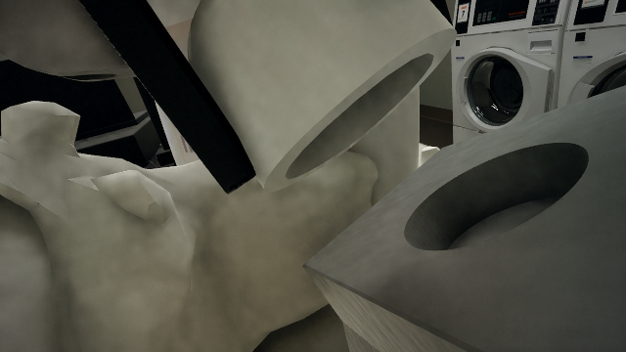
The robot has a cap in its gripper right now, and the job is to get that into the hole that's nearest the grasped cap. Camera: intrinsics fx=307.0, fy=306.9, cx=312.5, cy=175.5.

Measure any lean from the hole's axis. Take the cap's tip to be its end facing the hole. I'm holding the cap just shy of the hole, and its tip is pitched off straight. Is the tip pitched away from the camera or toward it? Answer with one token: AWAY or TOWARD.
TOWARD

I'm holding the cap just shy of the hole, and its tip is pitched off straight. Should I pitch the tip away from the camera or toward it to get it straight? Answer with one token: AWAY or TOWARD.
AWAY

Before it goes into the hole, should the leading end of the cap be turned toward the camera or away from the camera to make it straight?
away

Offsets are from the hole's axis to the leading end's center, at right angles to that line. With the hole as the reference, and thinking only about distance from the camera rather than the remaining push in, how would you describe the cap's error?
Closer to the camera than the target

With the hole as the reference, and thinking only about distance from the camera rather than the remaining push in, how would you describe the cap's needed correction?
Further from the camera

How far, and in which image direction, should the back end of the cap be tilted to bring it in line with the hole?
5.2° to the right

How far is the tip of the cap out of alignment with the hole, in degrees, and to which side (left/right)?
5.2 degrees, right

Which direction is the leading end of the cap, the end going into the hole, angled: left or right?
right

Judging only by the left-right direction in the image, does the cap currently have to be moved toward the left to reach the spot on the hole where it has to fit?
No

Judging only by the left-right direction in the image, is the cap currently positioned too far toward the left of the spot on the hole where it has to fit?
Yes

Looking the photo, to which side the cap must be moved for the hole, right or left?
Right
